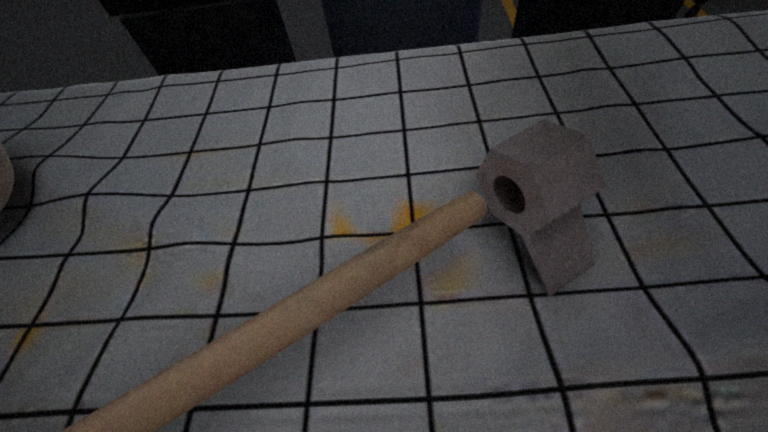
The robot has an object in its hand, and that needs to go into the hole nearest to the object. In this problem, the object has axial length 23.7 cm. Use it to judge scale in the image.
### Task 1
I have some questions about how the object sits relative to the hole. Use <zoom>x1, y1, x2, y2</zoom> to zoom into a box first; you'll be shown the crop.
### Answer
<zoom>380, 110, 570, 300</zoom>
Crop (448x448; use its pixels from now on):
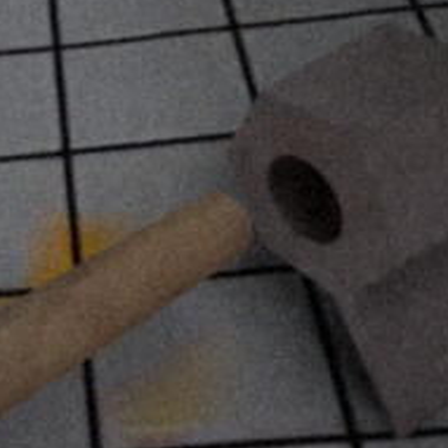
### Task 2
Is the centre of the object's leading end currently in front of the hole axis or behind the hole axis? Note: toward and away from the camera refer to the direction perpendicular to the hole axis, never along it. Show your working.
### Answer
Leading end at (232, 218), hole at (303, 200)
Gap along the axis ≈ 14.5 mm
Pushed straight in, it lands at (301, 178)
Its miss has a component of 9.9 px toward the viewer
Scale that way ≈ 3.37 px/mm
Offset = 9.9 / 3.37 = 2.9 mm
Answer: In front
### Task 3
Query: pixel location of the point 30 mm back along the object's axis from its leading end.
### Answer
(82, 309)
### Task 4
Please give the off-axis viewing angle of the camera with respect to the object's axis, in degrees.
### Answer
62°
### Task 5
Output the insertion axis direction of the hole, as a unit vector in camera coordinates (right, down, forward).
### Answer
[0.86, -0.47, 0.22]
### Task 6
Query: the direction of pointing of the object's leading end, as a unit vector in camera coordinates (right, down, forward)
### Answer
[0.84, -0.48, 0.23]
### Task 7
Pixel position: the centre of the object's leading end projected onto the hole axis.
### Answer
(236, 239)
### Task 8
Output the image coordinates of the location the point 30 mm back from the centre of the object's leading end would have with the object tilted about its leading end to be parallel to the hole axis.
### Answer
(80, 306)
